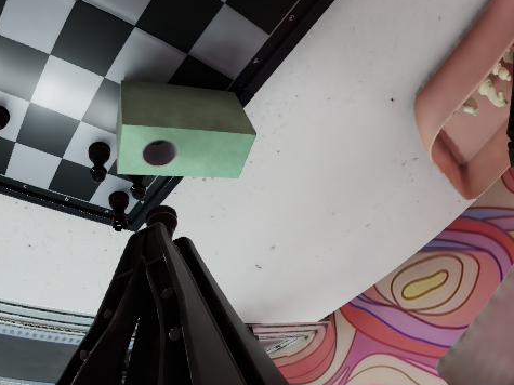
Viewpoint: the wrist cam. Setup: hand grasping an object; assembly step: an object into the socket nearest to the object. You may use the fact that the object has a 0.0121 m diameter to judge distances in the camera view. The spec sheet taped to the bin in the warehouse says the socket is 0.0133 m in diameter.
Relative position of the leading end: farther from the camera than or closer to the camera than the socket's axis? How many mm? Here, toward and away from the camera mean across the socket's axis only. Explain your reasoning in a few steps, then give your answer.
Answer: Leading end at [160, 215], socket at [159, 153]
Gap along the axis ≈ 24.0 mm
Pushed straight in, it lands at [154, 171]
Its miss has a component of 17.2 px farther from the camera
Scale that way ≈ 1.8 px/mm
Offset = 17.2 / 1.8 = 9.6 mm
Answer: 9.6 mm farther
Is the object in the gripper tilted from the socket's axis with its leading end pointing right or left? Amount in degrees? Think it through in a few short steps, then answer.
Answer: Leading end at [160, 215]
10 mm back along its center line: [164, 236]
If it were straight, that would be at [163, 237]
The difference has a component of 0.7 px right
At about 2.82 px/mm, that's 0.7 / 2.82 = 0.2 mm
Its rear end leans asin(0.2 / 10) = 1° that way, so its leading end points left
Answer: 1 deg left
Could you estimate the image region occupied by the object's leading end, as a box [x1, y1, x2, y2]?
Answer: [144, 204, 176, 225]
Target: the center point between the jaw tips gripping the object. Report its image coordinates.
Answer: [160, 240]
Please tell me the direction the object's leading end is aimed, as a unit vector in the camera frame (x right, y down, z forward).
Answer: [-0.19, -0.69, 0.70]
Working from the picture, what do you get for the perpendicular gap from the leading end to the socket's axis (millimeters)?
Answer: 10.1
